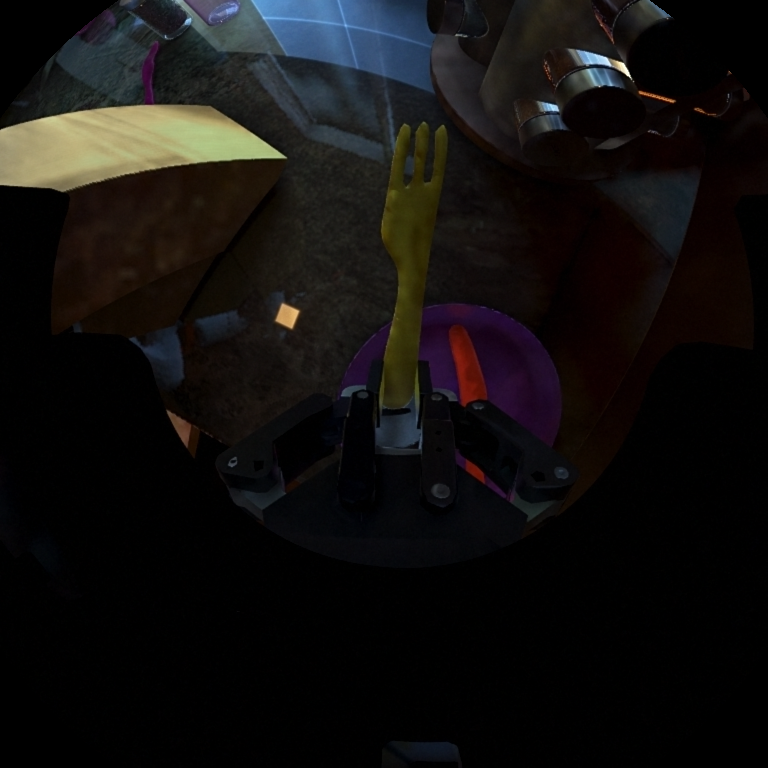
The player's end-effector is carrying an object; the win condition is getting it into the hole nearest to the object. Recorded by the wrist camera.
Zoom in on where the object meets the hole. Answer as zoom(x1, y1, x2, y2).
zoom(330, 290, 460, 420)
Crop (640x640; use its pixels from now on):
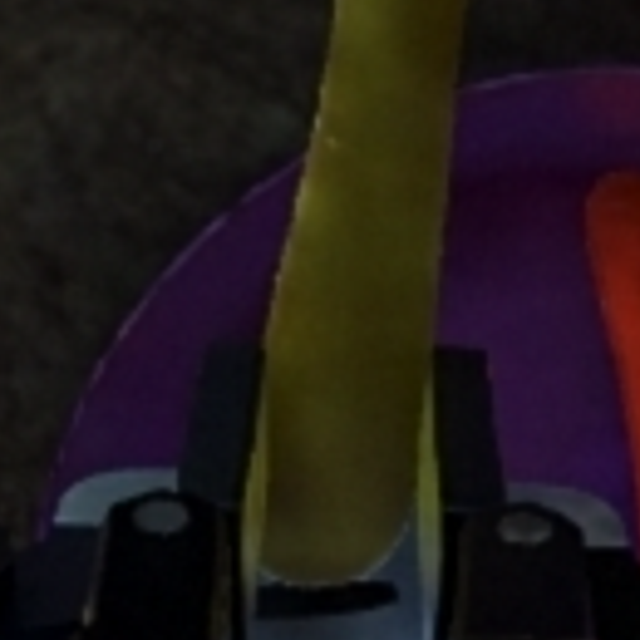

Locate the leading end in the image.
(314, 582)

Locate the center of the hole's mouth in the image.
(310, 599)

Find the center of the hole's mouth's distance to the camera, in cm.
21.1 cm

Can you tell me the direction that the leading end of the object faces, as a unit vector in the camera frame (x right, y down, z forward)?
[-0.05, 0.71, 0.71]

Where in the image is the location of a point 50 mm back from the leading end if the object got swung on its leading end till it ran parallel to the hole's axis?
(297, 279)

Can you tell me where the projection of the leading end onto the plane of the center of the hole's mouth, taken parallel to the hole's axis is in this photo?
(315, 597)

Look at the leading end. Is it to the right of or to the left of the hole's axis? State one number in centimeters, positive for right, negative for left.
+0.07

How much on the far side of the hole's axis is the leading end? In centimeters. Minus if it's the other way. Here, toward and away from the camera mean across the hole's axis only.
+0.03

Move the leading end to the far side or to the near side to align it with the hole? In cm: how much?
Near side, 0.03 cm

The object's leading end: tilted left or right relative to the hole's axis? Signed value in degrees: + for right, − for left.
-6
